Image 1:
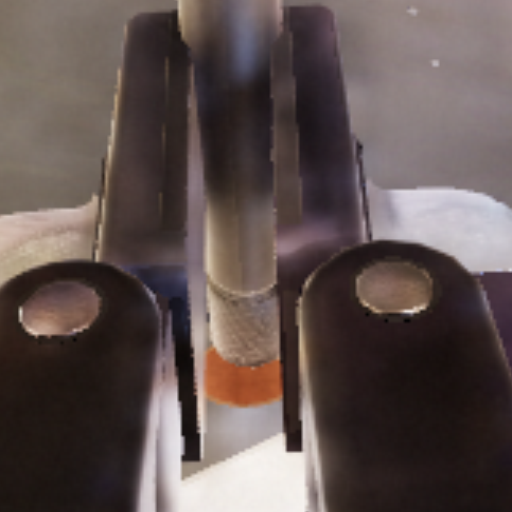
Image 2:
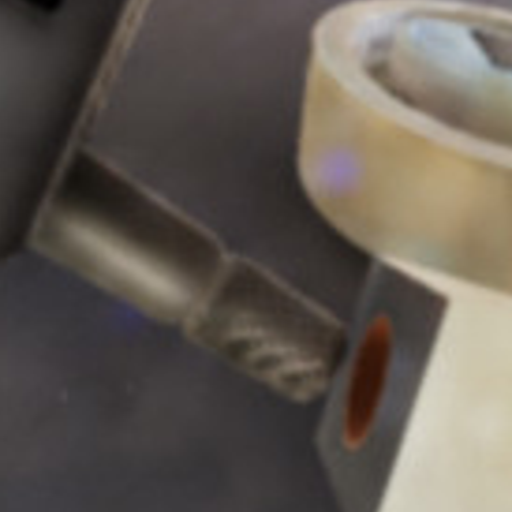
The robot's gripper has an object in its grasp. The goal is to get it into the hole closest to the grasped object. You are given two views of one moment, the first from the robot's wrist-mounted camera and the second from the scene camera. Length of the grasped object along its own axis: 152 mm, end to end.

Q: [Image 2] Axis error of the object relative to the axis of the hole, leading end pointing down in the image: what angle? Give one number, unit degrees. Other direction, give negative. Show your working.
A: Leading end at [323, 365]
20 mm back along its center line: [145, 251]
If it were straight, that would be at [111, 312]
The difference has a component of 65.4 px up in the image
At about 11.29 px/mm, that's 65.4 / 11.29 = 5.8 mm
Its back end leans asin(5.8 / 20) = 17° that way, so its leading end points down in the image
Answer: +17
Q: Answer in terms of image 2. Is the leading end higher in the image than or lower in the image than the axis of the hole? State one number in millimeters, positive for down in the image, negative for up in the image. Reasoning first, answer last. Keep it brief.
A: Leading end at [323, 365], hole at [366, 380]
Gap along the axis ≈ 4.6 mm
Pushed straight in, it lands at [367, 375]
Its miss has a component of 4.5 px up in the image
Scale that way ≈ 9.7 px/mm
Offset = 4.5 / 9.7 = 0.5 mm
Answer: -0.5
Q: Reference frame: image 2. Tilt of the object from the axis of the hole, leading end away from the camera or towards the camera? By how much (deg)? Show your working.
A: If it were straight, the object would be seen about 78° from end-on
It's seen about 65° from end-on
Its back end leans 78 - 65 = 13° towards the camera, so its leading end points away from the camera
Answer: away, 13°
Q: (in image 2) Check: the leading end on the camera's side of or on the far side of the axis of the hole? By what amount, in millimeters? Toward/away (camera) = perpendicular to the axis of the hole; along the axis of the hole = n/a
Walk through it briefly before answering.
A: Image 2: leading end at [323, 365], hole at [366, 380]
Image 1: leading end at [250, 339], hole at [249, 370]
Let g be the gap along the axis, d the offset away from image 2's camera, and s the offset downward in image 2
s ≈ -0.5 mm
In image 2 it looks 4.5 mm out along the axis: 0.96 g + 0.26 d = 4.5
In image 1 it looks 0.4 mm across the axis (right is positive): 0.76 d - 0.65 s = 0.4
Solving: g = 4.7 mm, d = 0.1 mm
Answer: far side, 0.1 mm
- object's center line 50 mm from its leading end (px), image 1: [232, 33]
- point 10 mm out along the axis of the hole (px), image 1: [244, 300]
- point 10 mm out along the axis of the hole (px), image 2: [270, 356]
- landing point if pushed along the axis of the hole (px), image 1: [253, 371]
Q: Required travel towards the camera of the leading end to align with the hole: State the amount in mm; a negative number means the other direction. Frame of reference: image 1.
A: -0.3
